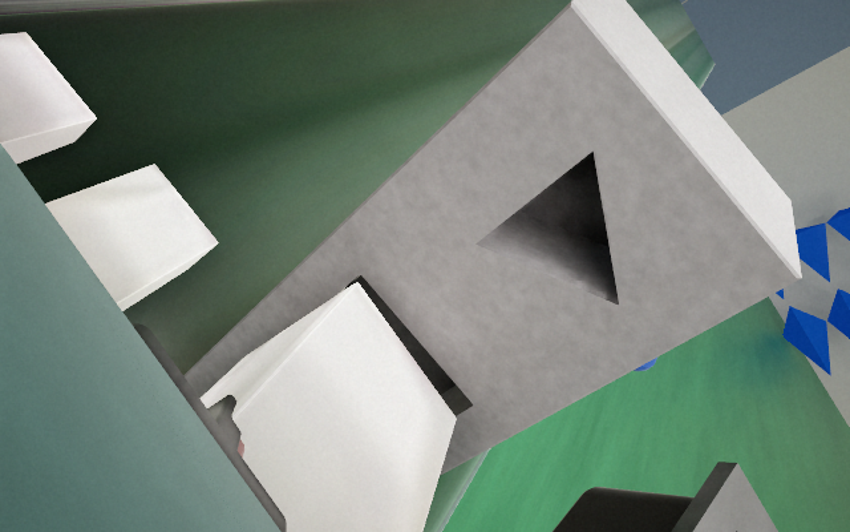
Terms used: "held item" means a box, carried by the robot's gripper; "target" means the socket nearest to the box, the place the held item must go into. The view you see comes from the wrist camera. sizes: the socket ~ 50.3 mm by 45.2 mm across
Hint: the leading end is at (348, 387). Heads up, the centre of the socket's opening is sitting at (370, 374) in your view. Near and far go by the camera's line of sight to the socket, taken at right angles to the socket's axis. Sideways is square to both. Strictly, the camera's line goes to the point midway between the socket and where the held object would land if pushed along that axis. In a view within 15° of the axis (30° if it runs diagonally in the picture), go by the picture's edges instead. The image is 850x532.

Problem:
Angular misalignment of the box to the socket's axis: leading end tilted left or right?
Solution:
Left

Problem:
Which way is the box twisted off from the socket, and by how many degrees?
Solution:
Clockwise, 7°

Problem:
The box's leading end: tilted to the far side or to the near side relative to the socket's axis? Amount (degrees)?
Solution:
14 deg to the far side

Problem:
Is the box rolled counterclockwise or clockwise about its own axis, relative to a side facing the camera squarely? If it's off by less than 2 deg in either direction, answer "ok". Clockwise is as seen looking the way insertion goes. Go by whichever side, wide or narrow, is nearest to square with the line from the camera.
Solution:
Clockwise

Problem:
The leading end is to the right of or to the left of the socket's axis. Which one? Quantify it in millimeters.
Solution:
2 mm left

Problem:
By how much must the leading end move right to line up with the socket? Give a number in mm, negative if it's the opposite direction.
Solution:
+2
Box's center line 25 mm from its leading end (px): (320, 430)
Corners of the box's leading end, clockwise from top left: (244, 356), (357, 281), (457, 419), (340, 483)
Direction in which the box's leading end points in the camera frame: [0.19, -0.28, 0.94]
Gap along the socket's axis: 10 mm
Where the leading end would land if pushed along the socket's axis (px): (364, 369)
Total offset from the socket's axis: 2 mm
